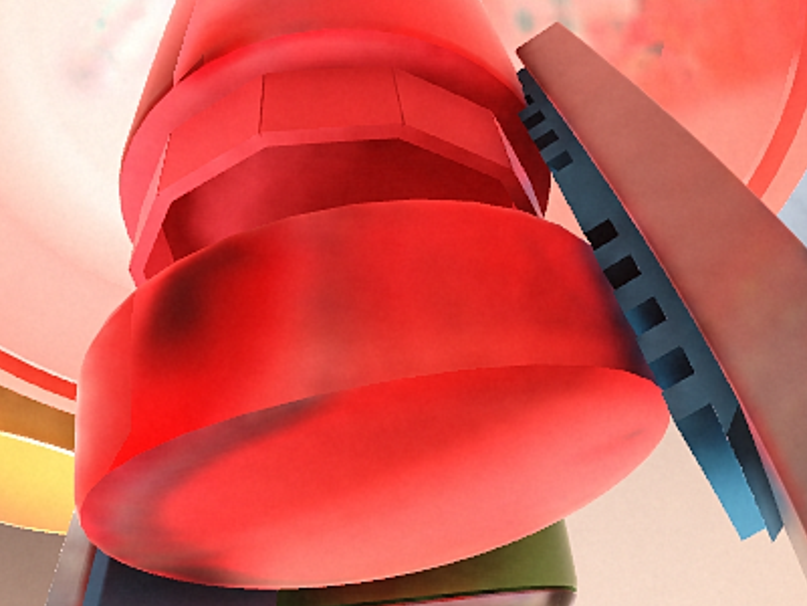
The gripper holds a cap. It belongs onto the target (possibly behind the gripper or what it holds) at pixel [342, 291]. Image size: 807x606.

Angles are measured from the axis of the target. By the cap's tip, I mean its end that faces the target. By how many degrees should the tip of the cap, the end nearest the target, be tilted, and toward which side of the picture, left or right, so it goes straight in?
6° to the right
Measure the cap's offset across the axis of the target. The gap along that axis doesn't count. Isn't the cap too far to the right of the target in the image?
Yes
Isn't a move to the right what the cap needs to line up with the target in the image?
No
